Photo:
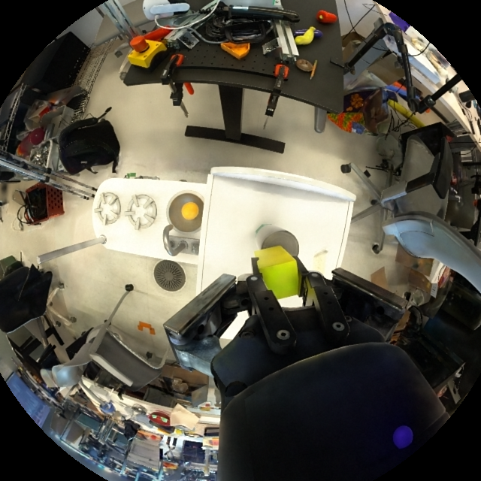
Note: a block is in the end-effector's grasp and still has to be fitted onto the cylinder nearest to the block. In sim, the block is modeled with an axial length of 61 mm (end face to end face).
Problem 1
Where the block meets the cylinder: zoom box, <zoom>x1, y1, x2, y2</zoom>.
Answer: <zoom>200, 200, 310, 310</zoom>
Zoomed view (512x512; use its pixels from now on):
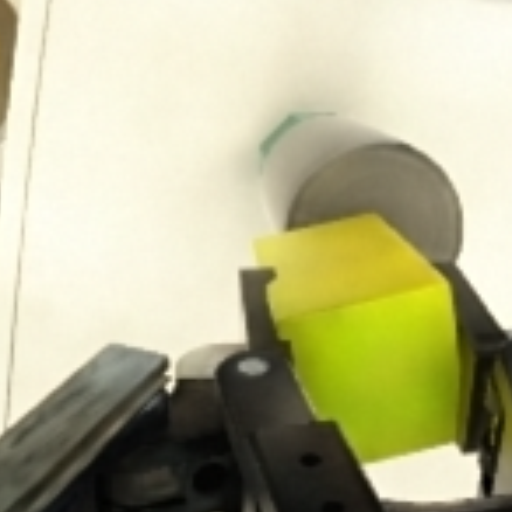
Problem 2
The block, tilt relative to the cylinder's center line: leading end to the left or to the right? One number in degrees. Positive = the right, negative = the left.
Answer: 1
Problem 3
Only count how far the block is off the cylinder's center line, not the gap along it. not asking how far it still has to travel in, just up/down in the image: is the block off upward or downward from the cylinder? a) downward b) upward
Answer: a
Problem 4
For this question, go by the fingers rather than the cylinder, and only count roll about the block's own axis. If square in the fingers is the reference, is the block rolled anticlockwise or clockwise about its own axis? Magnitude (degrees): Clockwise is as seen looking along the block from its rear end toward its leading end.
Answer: 11° anticlockwise
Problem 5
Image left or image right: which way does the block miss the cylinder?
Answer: Image left
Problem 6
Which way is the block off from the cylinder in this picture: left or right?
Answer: left
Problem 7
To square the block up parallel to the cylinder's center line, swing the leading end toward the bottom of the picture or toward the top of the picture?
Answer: up
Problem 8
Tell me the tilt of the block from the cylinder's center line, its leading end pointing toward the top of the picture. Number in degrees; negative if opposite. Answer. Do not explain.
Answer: -2
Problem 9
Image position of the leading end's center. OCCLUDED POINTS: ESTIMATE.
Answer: [325, 286]
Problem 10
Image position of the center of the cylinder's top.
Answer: [377, 236]
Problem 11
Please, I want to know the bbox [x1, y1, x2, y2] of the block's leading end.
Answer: [250, 211, 395, 359]
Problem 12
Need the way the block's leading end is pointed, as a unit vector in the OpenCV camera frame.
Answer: [0.00, -0.16, 0.99]
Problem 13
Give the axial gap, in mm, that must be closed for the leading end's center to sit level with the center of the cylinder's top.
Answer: 3.5 mm
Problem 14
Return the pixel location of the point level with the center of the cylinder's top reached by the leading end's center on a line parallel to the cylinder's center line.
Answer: [322, 282]
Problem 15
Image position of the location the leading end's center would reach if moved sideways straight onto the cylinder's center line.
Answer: [381, 240]
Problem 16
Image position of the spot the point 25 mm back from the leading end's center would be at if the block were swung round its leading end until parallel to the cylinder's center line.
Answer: [345, 323]
